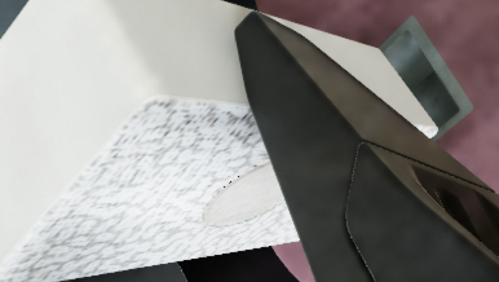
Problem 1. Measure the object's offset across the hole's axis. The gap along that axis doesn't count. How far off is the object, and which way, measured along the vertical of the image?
5.1 mm toward the bottom

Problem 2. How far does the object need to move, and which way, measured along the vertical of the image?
5.1 mm toward the top

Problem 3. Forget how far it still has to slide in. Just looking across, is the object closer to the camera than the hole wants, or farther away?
closer

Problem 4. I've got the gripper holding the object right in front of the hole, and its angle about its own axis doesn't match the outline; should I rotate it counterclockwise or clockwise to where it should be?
Rotate it 3° clockwise.

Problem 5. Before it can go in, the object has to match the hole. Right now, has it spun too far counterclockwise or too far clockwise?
counterclockwise

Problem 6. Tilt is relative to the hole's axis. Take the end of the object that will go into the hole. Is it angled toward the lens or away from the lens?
Away from the lens
